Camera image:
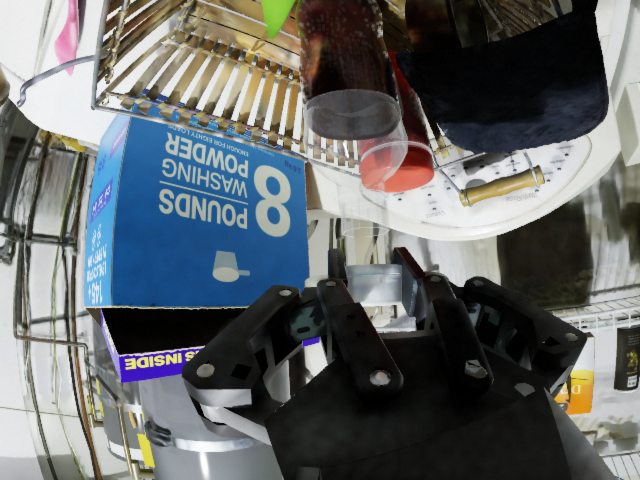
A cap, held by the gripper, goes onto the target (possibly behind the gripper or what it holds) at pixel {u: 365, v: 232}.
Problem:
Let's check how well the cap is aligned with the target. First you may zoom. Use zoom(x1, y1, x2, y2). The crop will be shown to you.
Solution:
zoom(310, 200, 460, 350)
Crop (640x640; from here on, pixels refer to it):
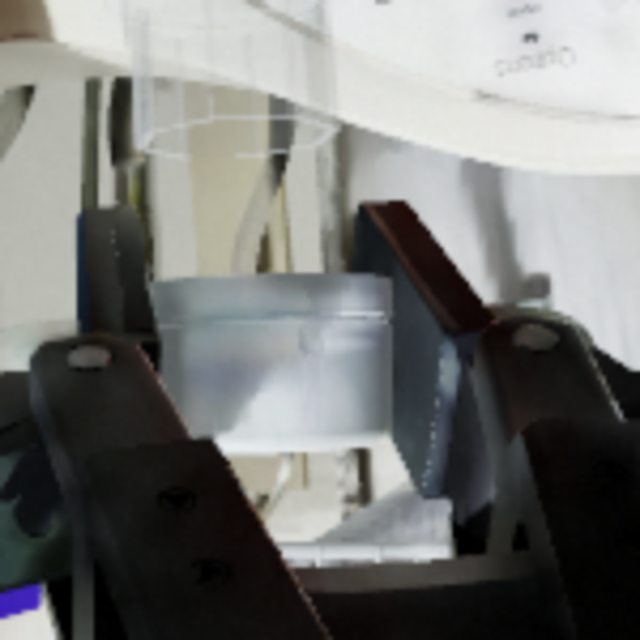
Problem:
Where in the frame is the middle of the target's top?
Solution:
(235, 139)
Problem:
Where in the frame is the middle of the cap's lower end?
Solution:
(262, 283)
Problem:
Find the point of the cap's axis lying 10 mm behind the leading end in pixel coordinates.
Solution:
(264, 367)
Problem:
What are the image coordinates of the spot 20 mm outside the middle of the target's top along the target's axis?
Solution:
(244, 296)
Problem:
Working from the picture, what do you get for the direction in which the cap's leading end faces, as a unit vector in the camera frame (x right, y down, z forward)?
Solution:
[-0.01, -0.99, 0.17]
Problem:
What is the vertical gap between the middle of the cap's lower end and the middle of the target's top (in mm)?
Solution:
19.1
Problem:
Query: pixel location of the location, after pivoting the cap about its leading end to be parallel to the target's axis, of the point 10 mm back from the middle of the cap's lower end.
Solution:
(266, 367)
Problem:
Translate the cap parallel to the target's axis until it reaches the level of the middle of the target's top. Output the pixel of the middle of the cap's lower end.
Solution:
(252, 127)
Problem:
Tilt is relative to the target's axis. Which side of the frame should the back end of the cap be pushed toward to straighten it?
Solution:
Right
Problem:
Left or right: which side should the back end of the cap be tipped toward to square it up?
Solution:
Right
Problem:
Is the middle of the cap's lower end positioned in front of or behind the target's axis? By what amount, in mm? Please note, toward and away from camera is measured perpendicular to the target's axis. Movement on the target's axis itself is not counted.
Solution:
Can't tell exactly from this view: somewhere between 16.0 mm in front and 5.0 mm in front. I'd look again from closer, or from another side.
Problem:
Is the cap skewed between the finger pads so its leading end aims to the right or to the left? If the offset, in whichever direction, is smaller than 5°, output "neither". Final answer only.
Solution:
neither
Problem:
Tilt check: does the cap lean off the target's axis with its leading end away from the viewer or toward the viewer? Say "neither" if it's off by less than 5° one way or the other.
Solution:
neither
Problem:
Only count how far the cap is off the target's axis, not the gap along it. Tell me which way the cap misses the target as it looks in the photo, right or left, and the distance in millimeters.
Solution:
Right, 2.2 millimeters
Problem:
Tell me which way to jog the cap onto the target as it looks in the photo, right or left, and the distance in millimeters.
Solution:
Left, 2.2 millimeters
